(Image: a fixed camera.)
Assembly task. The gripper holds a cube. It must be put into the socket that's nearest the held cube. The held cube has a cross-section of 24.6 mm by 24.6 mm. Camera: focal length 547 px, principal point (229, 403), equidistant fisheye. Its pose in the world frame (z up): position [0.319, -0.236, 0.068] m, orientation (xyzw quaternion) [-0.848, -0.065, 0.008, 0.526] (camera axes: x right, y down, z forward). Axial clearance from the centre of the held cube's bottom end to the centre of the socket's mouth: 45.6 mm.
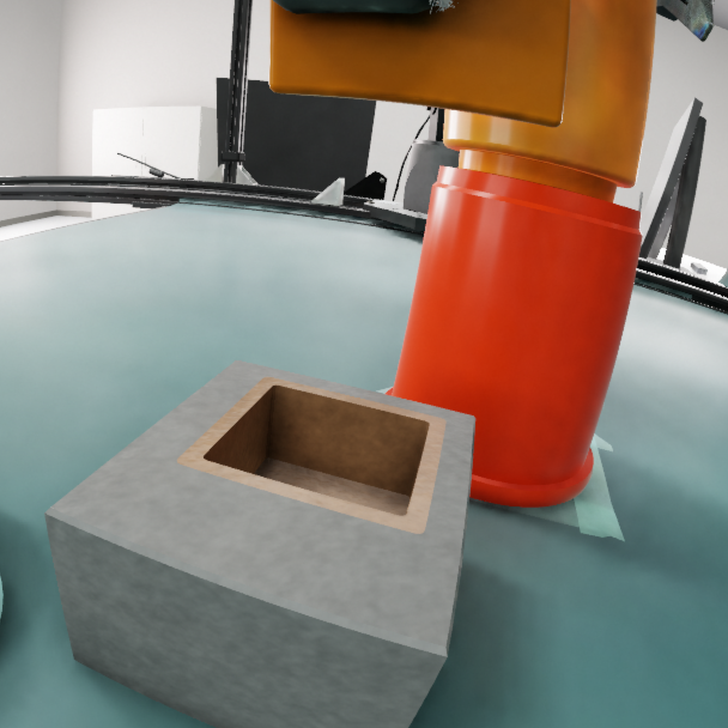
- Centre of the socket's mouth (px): (328, 438)
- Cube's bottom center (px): (406, 103)
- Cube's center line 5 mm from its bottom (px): (408, 56)
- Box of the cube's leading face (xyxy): [267, 92, 563, 130]
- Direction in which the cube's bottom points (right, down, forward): [0.00, 0.85, 0.53]
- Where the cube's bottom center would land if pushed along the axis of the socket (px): (349, 488)
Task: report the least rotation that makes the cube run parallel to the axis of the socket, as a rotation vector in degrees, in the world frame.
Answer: [-6, 2, 0]
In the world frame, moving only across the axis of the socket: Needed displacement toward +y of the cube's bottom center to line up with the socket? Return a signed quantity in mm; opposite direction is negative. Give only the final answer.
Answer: 12
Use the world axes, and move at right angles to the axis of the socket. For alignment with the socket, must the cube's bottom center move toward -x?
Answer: Yes
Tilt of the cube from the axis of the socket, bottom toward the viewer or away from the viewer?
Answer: Away
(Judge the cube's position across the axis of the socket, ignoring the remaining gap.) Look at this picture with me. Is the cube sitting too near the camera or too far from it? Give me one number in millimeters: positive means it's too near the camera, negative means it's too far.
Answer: +12 mm
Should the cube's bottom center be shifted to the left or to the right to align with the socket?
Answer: Left
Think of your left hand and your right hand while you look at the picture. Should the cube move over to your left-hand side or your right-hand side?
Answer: It should move over to the left-hand side.
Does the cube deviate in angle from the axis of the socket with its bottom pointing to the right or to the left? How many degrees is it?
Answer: 1.4 degrees right
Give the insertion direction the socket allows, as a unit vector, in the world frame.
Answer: [0.00, 0.00, -1.00]
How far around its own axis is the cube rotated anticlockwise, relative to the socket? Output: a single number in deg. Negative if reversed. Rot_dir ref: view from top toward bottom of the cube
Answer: 12.9
